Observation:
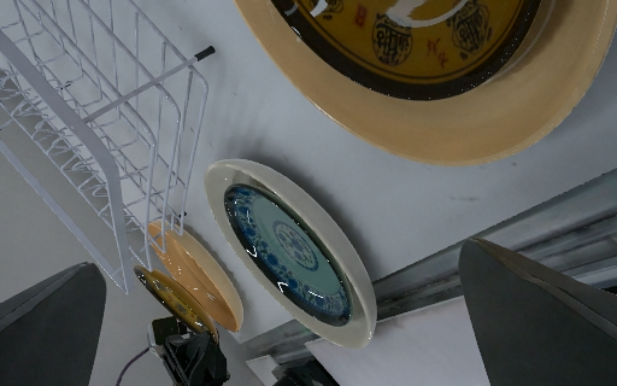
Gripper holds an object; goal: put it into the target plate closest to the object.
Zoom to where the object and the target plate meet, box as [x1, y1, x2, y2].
[110, 140, 350, 380]
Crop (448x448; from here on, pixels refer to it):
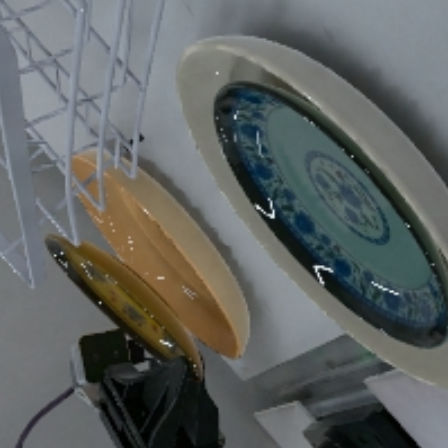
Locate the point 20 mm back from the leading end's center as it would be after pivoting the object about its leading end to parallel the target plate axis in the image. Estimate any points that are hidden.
[119, 308]
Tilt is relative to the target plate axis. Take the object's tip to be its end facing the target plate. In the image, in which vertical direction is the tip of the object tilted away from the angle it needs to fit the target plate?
Up
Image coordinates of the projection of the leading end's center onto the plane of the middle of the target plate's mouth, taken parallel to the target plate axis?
[167, 267]
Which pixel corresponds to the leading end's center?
[141, 290]
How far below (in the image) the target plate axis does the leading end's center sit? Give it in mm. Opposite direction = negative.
13
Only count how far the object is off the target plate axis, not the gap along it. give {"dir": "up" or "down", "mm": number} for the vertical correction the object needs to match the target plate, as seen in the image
{"dir": "up", "mm": 13}
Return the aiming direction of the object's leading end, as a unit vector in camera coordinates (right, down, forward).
[0.62, -0.67, 0.42]
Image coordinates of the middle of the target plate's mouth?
[151, 259]
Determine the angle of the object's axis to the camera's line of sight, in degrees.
81 degrees
